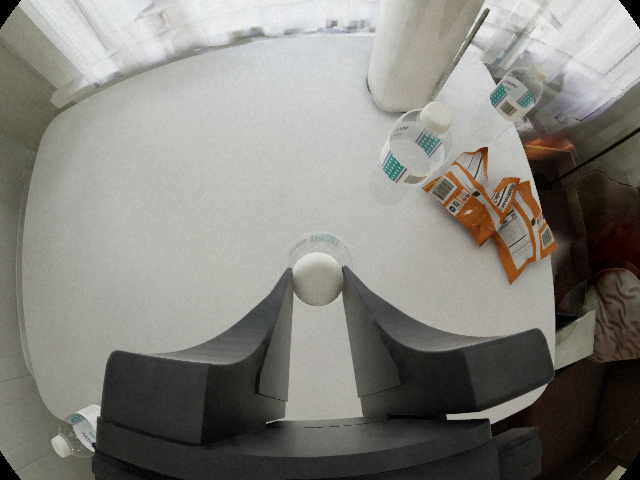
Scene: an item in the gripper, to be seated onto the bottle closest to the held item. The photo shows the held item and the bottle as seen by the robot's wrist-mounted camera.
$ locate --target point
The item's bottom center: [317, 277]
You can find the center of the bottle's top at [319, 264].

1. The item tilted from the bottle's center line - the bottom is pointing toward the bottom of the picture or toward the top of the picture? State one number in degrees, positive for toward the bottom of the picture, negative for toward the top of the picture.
-16

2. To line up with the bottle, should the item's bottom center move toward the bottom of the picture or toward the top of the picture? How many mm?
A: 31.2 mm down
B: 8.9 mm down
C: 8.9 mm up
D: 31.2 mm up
C

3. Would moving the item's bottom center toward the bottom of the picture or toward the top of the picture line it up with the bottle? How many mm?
8.9 mm up
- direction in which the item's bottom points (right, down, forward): [-0.05, -0.12, 0.99]

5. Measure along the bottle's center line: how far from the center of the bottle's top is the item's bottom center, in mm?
Can't tell exactly from nearly end-on: probably 9 to 27 mm. A side view would help.
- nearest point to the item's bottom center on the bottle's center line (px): [320, 261]
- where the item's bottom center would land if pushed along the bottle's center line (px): [317, 277]
